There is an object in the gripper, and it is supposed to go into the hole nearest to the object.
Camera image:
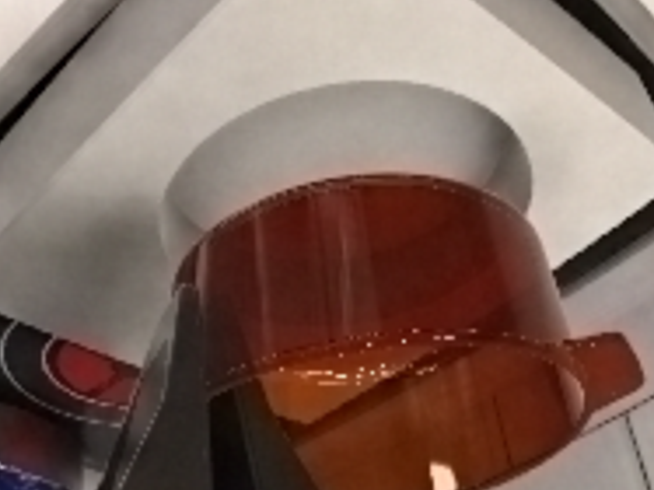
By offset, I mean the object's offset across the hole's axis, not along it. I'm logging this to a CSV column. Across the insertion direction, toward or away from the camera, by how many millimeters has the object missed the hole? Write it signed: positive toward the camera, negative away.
-6.5
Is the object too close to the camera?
No.
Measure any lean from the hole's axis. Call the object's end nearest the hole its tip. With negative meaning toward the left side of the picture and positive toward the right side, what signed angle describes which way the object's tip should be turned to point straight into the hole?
-2°
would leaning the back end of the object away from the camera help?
no
